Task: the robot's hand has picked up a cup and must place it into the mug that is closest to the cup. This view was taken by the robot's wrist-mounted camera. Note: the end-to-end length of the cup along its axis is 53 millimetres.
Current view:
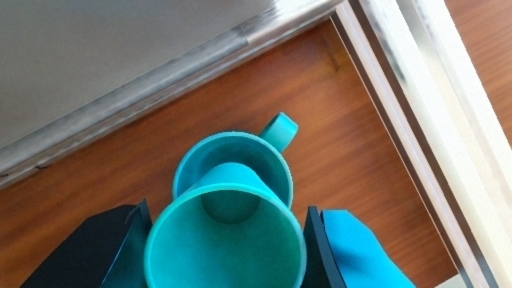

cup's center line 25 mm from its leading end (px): (229, 216)
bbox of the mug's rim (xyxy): [175, 135, 289, 247]

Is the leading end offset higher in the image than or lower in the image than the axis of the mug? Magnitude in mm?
1 mm higher

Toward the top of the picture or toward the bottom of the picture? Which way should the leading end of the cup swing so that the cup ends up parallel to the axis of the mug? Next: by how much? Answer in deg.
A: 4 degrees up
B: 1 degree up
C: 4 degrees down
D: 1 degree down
C

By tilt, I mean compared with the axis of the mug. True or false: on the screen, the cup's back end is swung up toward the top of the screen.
False
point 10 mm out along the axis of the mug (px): (233, 198)
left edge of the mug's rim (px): (175, 193)
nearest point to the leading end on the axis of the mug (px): (233, 194)
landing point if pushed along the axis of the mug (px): (231, 191)
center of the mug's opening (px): (233, 192)

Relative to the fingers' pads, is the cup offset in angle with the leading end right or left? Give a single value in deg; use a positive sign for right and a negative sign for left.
-1
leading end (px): (231, 193)
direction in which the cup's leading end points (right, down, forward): [-0.08, -0.14, 0.99]
